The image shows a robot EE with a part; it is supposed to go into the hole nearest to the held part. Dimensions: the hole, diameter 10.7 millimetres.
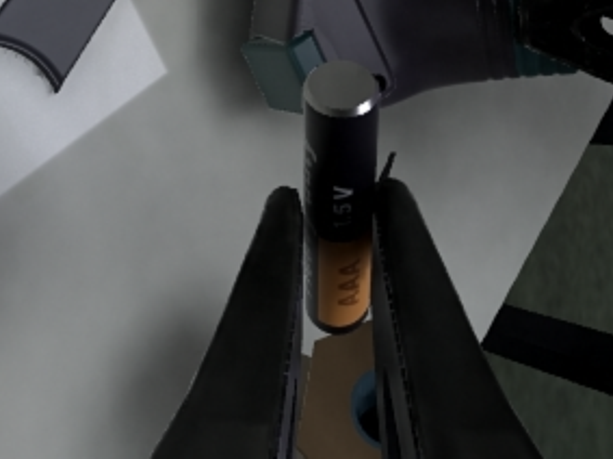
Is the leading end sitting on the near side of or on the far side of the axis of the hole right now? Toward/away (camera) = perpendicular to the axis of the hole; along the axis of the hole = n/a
near side
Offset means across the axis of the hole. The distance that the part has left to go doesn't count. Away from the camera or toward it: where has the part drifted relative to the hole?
Toward it
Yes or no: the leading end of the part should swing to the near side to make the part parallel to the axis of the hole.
no
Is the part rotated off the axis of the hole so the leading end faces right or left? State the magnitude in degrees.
0°
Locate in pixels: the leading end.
(337, 306)
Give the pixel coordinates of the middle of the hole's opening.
(384, 407)
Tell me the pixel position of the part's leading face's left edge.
(305, 303)
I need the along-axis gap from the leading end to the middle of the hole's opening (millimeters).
34.7 mm
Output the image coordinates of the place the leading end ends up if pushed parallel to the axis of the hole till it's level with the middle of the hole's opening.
(335, 428)
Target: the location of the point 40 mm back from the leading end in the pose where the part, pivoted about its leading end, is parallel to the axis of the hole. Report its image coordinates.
(338, 116)
